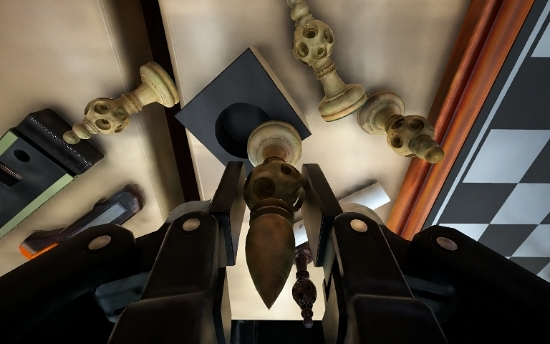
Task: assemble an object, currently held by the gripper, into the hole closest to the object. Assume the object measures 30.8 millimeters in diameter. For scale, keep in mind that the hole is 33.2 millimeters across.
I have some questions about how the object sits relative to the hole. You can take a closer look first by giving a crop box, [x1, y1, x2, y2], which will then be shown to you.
[100, 24, 420, 344]
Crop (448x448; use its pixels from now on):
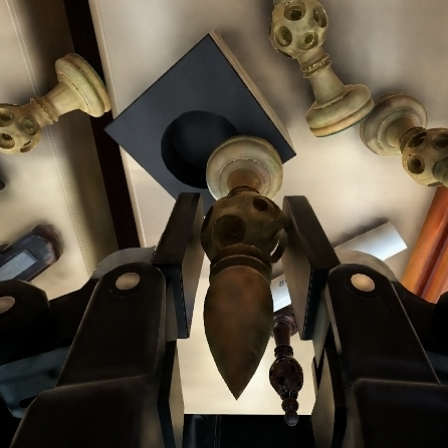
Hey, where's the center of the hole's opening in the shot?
(202, 152)
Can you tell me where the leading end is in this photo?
(244, 170)
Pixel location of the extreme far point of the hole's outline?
(198, 188)
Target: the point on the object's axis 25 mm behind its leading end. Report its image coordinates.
(244, 200)
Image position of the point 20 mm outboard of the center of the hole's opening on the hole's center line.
(195, 173)
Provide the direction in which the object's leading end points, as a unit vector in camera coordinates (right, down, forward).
[0.00, -0.53, 0.85]
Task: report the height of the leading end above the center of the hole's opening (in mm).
1.2 mm
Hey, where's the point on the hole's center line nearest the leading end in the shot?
(202, 153)
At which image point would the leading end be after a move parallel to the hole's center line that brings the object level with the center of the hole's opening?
(244, 168)
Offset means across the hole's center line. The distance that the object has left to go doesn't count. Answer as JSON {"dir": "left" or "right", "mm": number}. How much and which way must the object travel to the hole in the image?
{"dir": "left", "mm": 17.8}
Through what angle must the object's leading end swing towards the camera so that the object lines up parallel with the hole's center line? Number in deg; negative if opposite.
0
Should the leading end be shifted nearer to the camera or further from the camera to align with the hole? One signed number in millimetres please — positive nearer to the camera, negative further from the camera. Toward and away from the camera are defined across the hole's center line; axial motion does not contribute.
4.2
